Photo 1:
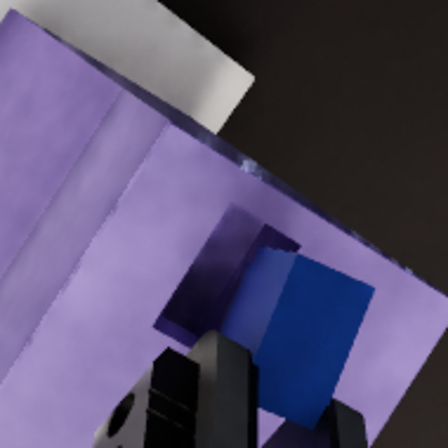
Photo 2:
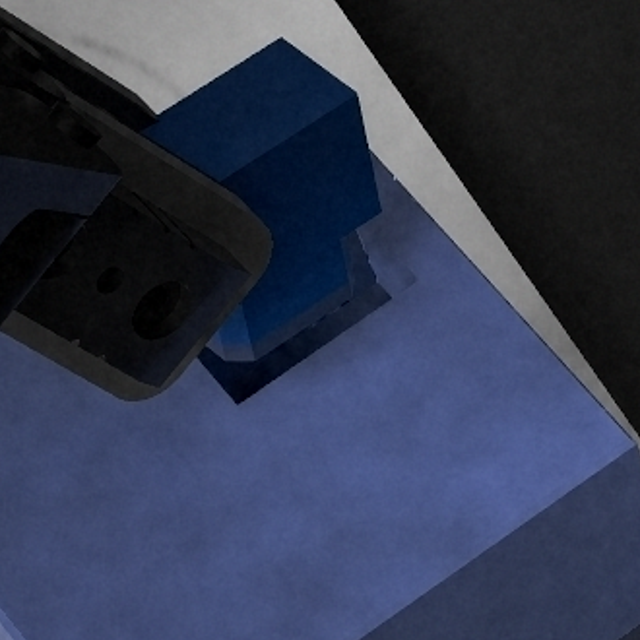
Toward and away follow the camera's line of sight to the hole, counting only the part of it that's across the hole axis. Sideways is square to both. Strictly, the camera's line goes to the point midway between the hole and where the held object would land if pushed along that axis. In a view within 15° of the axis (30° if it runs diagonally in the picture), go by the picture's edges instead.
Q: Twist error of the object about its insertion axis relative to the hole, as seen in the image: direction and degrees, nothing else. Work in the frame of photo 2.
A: counterclockwise 7°

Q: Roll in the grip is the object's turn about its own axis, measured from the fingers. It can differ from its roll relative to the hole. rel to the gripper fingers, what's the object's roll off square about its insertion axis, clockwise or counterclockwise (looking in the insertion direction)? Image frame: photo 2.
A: counterclockwise

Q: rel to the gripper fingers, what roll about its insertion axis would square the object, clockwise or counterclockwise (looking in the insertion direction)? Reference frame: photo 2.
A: clockwise

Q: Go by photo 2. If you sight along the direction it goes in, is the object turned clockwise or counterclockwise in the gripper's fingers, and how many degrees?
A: Counterclockwise, 7 degrees

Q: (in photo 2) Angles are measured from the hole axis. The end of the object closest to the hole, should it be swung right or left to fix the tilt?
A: It should be swung right.

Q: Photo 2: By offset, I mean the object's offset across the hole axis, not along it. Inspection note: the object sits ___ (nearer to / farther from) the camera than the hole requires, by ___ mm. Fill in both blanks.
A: Nearer to, 4.3 mm

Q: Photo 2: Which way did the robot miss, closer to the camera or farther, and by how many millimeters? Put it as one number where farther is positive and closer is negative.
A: -4.3 mm

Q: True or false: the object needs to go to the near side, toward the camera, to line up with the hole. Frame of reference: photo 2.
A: False

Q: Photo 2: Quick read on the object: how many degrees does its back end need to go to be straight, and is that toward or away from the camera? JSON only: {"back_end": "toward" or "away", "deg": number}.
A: {"back_end": "toward", "deg": 10}

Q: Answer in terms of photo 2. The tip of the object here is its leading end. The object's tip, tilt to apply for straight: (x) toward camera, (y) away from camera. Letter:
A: y

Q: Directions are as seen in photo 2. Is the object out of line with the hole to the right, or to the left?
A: left

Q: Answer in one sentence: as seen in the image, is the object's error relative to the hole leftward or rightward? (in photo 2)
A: Its error is leftward.
